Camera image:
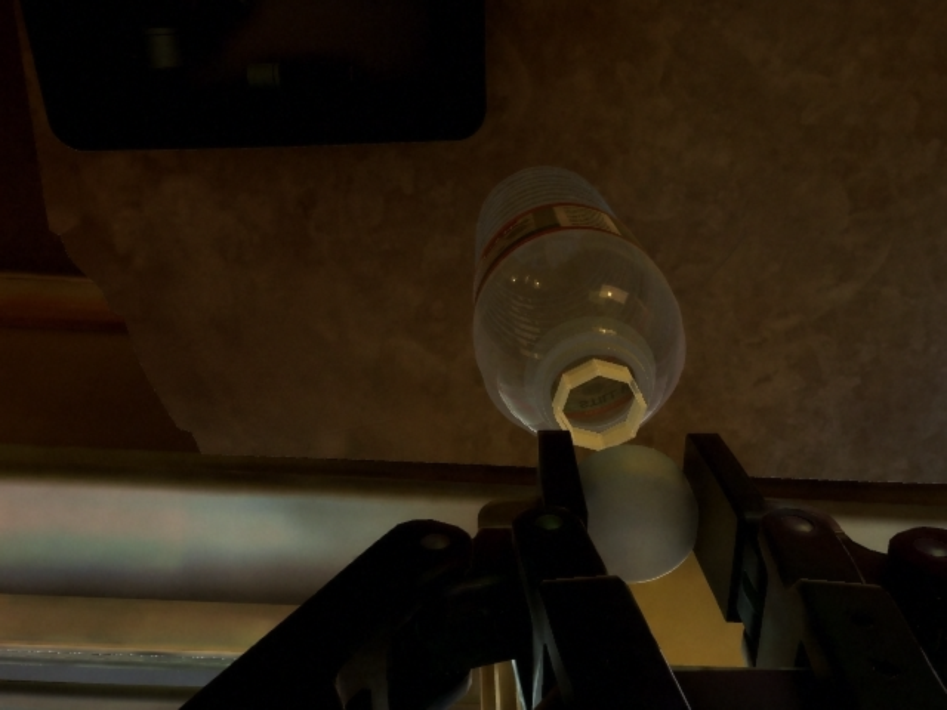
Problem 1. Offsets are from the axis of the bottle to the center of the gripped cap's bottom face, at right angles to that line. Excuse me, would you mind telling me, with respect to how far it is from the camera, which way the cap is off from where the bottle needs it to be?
Too far from the camera
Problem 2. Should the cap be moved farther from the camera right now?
No
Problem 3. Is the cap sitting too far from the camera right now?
Yes
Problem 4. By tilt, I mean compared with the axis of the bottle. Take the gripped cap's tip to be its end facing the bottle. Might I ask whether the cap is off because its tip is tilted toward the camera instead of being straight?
No
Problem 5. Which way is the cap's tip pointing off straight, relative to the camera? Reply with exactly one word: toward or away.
away
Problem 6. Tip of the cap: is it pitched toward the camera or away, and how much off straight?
Away, 4°
